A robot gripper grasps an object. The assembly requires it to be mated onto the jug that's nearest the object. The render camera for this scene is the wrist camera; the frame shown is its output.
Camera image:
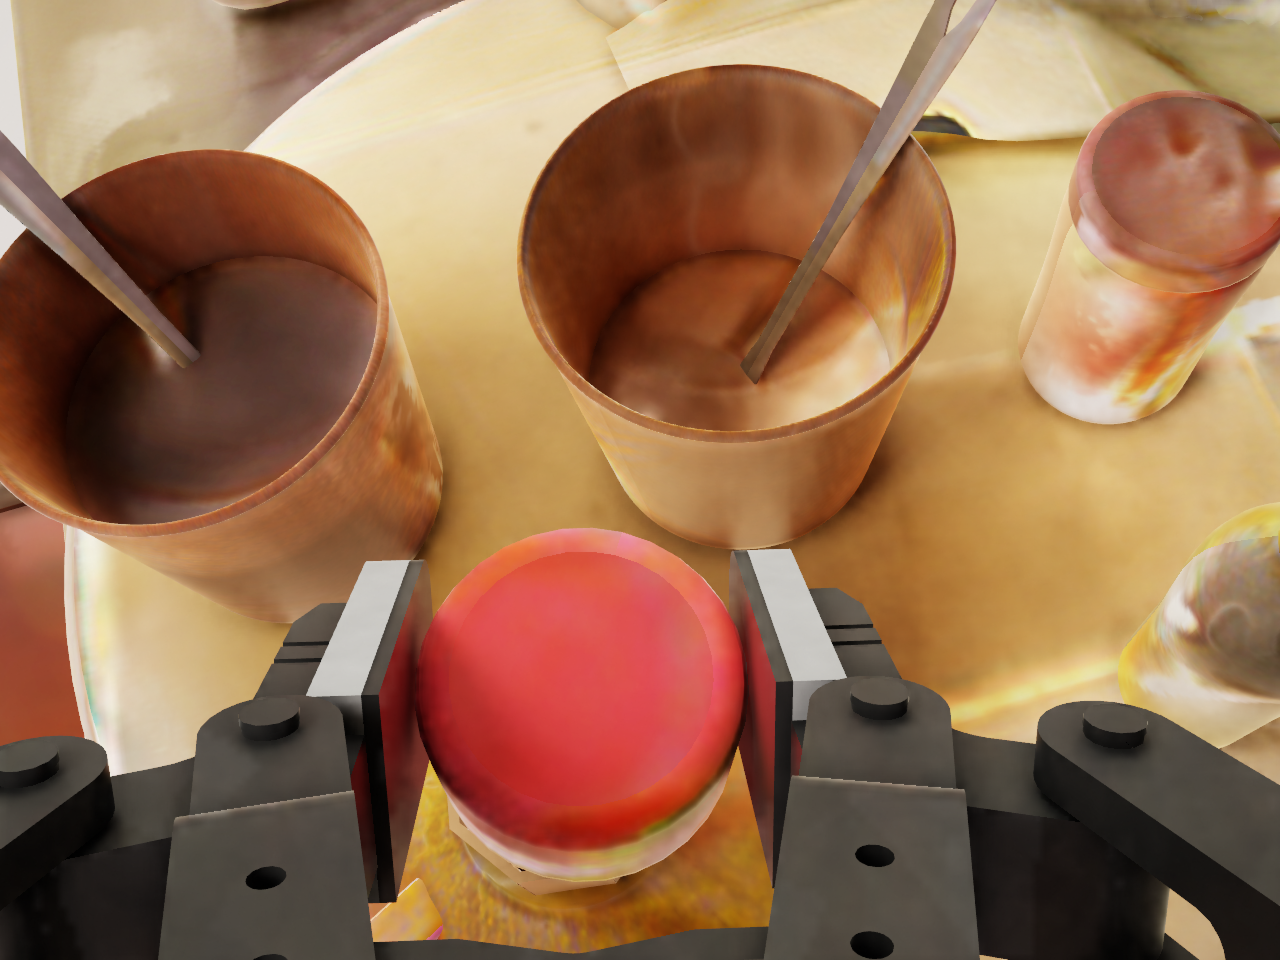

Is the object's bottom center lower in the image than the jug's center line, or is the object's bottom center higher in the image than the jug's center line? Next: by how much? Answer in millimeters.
1 mm higher
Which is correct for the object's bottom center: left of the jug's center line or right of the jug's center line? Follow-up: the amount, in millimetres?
8 mm right
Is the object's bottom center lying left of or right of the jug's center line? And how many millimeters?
8 mm right
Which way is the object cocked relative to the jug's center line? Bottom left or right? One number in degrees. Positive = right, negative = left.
-6
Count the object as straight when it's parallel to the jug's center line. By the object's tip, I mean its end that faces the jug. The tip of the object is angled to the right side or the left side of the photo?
It is angled to the left side.
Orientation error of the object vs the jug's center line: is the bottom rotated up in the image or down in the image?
Down
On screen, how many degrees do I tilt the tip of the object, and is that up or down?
3°, up
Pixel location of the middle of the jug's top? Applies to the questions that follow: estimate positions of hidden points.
(549, 770)
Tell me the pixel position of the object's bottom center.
(585, 729)
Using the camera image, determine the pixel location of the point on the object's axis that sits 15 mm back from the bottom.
(583, 692)
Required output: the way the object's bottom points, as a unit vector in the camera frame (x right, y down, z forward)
[-0.02, 0.44, 0.90]
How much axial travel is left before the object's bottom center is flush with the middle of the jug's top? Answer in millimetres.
Unclear when looking along the axis: about 6 to 26 mm. A look from the side would help.
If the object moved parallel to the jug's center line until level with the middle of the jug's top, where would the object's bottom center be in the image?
(605, 763)
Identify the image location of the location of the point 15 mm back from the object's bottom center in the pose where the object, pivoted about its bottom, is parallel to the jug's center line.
(568, 700)
